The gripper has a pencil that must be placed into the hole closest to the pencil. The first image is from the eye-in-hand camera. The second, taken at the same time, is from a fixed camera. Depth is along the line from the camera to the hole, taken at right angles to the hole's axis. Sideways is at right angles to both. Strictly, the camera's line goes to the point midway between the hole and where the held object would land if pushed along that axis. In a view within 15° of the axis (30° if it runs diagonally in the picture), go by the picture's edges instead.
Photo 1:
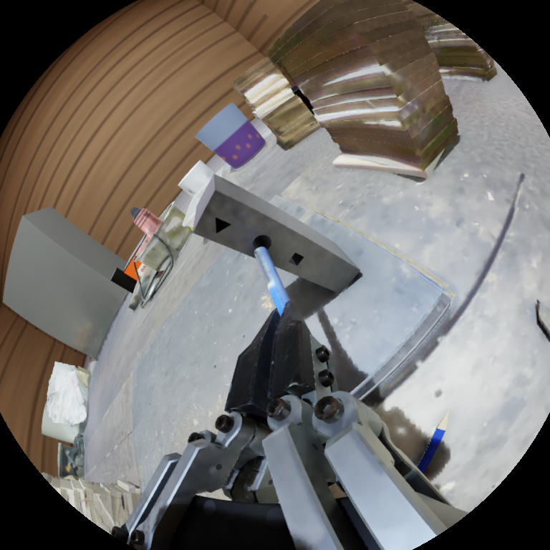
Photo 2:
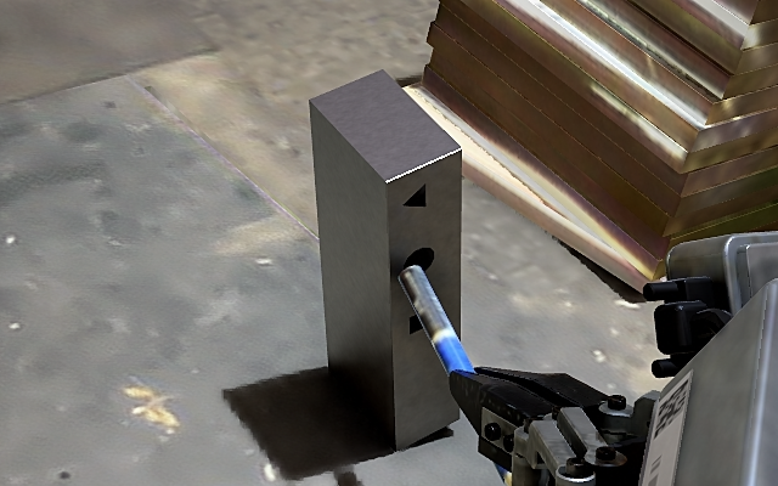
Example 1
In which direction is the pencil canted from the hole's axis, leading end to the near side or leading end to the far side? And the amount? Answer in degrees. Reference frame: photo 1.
Near side, 14°
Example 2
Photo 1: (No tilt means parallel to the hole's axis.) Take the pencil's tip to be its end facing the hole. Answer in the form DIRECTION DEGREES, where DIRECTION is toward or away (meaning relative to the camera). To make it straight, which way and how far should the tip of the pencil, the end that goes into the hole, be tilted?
away 14
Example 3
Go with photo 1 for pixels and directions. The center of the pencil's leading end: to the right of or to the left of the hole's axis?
Left
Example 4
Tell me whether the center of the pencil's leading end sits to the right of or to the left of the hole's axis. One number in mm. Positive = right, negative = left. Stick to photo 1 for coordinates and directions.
-3
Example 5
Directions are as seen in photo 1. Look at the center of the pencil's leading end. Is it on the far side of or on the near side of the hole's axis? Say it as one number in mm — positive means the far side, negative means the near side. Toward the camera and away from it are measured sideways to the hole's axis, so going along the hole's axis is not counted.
+4
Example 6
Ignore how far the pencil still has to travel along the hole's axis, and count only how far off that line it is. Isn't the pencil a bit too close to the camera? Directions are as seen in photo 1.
No
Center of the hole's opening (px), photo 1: [262, 243]
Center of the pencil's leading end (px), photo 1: [260, 251]
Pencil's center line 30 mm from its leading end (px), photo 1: [276, 289]
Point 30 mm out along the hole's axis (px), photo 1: [275, 272]
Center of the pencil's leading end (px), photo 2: [409, 273]
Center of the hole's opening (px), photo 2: [419, 262]
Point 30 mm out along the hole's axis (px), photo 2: [470, 317]
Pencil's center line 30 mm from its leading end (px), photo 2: [447, 346]
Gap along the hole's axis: 2 mm
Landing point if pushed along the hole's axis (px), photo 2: [407, 270]
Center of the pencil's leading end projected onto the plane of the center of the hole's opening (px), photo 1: [259, 250]
